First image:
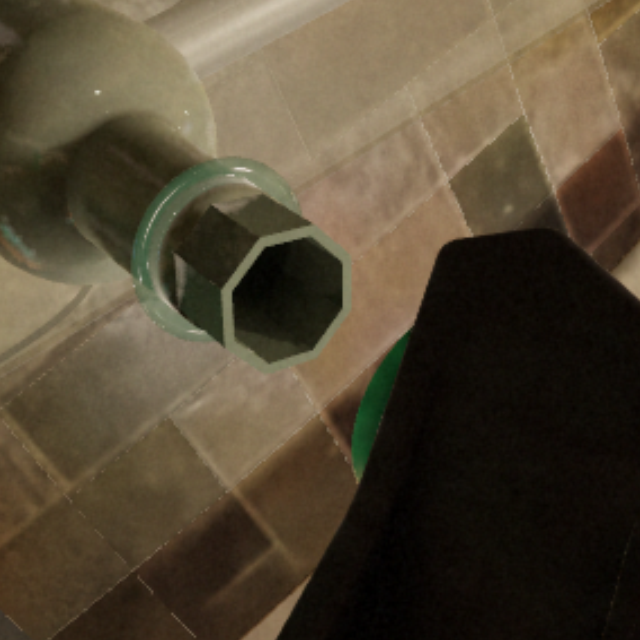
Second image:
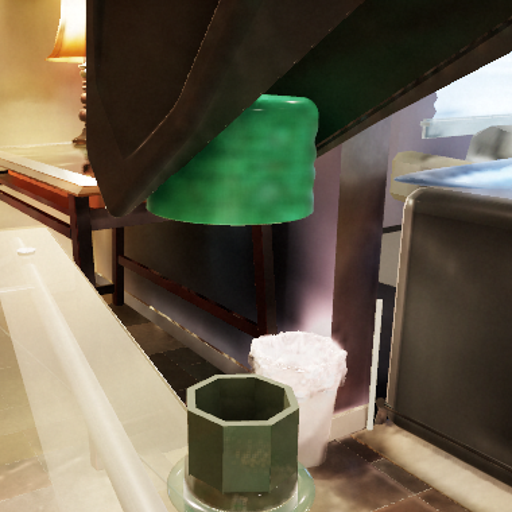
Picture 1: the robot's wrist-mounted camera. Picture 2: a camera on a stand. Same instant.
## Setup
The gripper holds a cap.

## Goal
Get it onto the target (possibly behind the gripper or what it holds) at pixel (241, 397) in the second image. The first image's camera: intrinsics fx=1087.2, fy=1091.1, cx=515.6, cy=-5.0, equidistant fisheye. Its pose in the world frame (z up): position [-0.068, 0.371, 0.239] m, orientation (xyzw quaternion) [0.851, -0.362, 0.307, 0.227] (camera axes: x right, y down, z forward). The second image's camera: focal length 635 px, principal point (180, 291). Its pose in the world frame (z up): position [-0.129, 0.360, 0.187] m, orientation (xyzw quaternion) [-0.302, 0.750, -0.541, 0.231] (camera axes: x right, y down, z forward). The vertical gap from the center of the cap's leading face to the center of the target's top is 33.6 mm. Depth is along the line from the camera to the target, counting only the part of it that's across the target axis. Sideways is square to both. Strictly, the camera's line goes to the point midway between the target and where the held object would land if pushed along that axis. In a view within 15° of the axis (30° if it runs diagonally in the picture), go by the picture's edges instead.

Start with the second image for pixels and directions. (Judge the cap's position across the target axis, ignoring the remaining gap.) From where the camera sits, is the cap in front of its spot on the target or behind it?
in front

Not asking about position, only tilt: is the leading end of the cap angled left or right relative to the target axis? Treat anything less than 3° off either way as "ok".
ok

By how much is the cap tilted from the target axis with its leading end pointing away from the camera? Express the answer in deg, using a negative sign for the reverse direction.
-1

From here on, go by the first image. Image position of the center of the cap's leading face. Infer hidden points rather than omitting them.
(453, 406)

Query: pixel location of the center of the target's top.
(289, 300)

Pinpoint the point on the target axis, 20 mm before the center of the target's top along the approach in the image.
(386, 367)

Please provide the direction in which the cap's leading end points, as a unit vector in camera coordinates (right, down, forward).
[-0.69, -0.19, 0.70]

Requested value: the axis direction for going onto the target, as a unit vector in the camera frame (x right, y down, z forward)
[-0.69, -0.16, 0.71]

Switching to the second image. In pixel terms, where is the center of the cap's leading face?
(229, 209)

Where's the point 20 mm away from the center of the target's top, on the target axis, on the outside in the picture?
(242, 288)

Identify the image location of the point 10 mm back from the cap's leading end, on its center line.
(230, 143)

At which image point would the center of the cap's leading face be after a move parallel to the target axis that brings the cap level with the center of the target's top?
(228, 403)

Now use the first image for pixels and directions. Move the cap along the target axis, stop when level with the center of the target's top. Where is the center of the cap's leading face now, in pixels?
(275, 286)

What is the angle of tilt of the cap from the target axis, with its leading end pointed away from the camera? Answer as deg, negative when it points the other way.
-1

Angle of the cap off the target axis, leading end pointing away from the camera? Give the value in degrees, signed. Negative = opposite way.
-1
